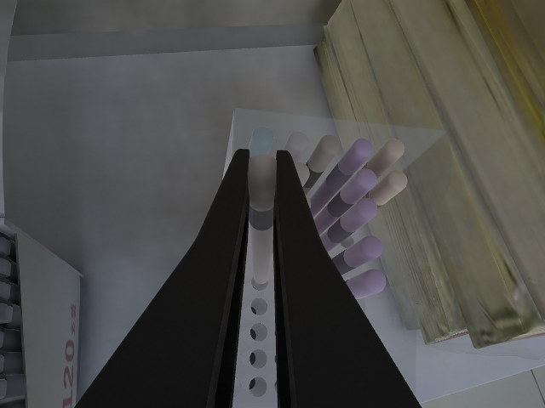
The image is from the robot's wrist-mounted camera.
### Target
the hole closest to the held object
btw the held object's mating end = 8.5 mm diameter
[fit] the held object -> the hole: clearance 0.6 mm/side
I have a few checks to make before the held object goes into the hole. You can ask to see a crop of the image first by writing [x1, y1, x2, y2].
[200, 240, 300, 340]
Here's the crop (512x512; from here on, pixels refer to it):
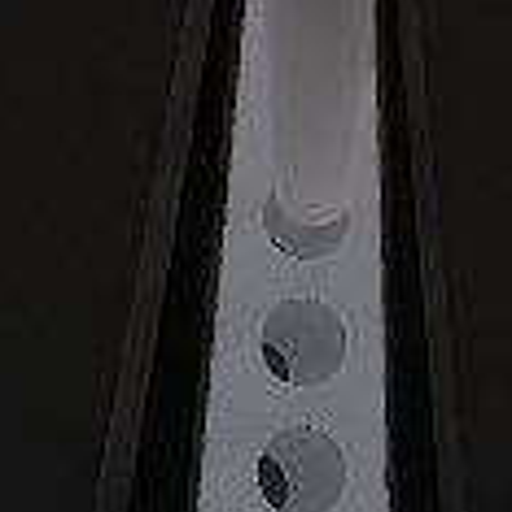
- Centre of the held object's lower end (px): (314, 190)
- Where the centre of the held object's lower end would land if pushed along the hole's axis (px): (304, 202)
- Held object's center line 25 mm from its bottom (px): (315, 140)
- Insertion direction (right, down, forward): [-0.18, 0.35, 0.92]
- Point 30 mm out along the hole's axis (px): (352, 165)
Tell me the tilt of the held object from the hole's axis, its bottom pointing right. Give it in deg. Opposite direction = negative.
8.9
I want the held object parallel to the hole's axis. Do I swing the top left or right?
Right
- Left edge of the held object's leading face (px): (275, 190)
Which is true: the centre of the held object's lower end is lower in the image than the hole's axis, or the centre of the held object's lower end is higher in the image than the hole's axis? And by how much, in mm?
Higher, 1.6 mm
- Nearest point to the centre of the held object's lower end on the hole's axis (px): (316, 205)
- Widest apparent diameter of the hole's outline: 87 px
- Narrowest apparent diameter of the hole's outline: 84 px
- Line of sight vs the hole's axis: 13.0 degrees
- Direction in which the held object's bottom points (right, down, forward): [-0.03, 0.37, 0.93]
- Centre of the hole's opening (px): (305, 216)
